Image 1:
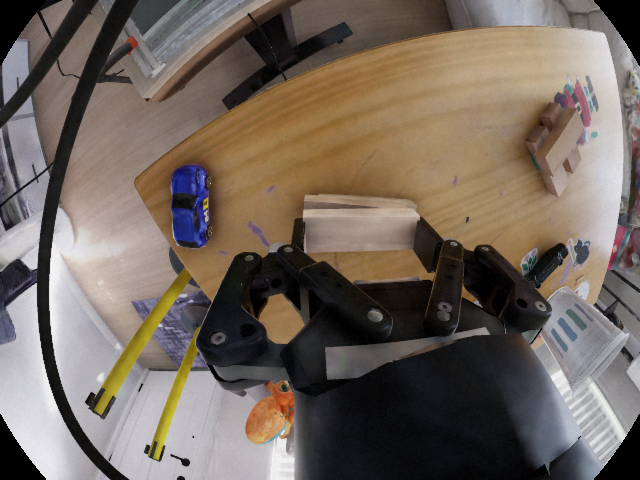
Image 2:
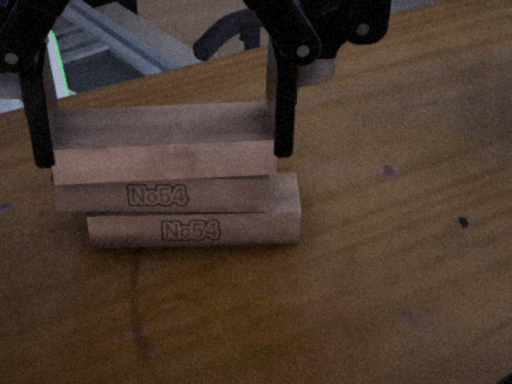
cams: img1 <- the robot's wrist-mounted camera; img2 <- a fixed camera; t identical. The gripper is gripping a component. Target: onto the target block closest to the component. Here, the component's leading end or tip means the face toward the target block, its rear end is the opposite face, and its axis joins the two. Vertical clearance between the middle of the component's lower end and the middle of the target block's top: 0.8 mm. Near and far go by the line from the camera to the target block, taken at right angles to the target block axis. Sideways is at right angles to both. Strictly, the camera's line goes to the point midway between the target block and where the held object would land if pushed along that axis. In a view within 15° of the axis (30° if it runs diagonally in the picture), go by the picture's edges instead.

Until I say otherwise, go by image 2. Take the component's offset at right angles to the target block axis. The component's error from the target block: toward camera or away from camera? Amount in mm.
Toward camera, 1.8 mm.

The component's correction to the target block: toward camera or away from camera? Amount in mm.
Away from camera, 1.8 mm.

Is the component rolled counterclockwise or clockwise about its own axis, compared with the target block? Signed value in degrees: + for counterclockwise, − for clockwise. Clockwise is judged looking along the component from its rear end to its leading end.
6

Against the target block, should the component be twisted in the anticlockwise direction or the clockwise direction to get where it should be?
clockwise

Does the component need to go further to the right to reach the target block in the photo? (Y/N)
N

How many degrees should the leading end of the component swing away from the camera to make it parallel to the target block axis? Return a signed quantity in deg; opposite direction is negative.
-1

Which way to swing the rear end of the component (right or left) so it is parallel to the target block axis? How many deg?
Left, 1°
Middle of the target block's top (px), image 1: (357, 222)
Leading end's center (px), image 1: (359, 225)
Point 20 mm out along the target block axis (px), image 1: (362, 234)
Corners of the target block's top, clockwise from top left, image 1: (303, 199), (412, 211), (404, 242), (300, 234)
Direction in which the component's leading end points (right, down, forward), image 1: [-0.03, -0.46, 0.89]
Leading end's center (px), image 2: (166, 159)
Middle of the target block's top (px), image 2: (163, 158)
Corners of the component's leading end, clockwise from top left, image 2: (59, 144), (268, 134), (276, 174), (54, 185)
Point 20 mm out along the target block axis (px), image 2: (159, 109)
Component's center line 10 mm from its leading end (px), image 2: (164, 135)
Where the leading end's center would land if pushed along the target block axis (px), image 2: (166, 160)
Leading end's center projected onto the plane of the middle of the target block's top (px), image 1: (358, 224)
